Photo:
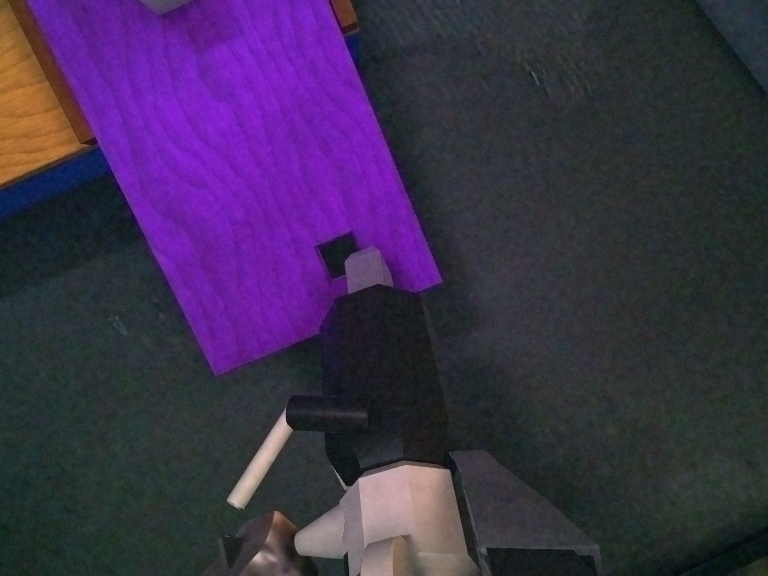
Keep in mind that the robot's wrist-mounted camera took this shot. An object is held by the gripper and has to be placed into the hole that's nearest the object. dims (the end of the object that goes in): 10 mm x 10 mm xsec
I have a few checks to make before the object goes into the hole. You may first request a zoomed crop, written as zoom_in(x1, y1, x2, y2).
zoom_in(220, 190, 460, 430)
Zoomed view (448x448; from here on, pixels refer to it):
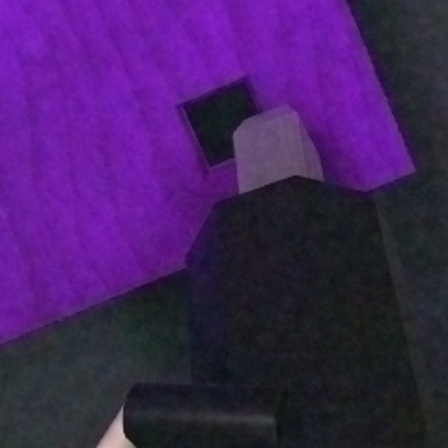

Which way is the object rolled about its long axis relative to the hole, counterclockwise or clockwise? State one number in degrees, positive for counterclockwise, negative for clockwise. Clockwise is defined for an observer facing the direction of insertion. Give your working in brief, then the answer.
Across its leading end, its midline runs from (248, 136) to (299, 118)
Matched to the hole, that would run from (248, 136) to (299, 118)
So it's rolled about 0°
Final answer: 0

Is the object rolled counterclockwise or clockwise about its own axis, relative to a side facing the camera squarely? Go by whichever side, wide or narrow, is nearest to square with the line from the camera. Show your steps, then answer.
Across its leading end, its midline runs from (248, 136) to (299, 118)
Square to the camera, that would run from (246, 131) to (300, 123)
So it's rolled about 15° counterclockwise
Final answer: counterclockwise

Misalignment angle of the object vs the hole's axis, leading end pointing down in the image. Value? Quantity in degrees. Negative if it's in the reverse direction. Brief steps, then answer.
Leading end at (273, 127)
50 mm back along its center line: (316, 418)
If it were straight, that would be at (272, 190)
The difference has a component of 252.5 px down in the image
At about 8.87 px/mm, that's 252.5 / 8.87 = 28.5 mm
Its rear end leans asin(28.5 / 50) = 35° that way, so its leading end points up in the image
Final answer: -35

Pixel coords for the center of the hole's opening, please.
(225, 127)

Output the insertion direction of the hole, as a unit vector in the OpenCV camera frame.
[-0.03, -0.18, 0.98]

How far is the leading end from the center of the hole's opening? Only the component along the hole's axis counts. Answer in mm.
Unclear from nearly end-on: probably 0 to 14 mm. A side view would settle it.

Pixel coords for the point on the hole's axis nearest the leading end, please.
(223, 132)

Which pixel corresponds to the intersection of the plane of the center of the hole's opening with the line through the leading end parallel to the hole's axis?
(273, 122)
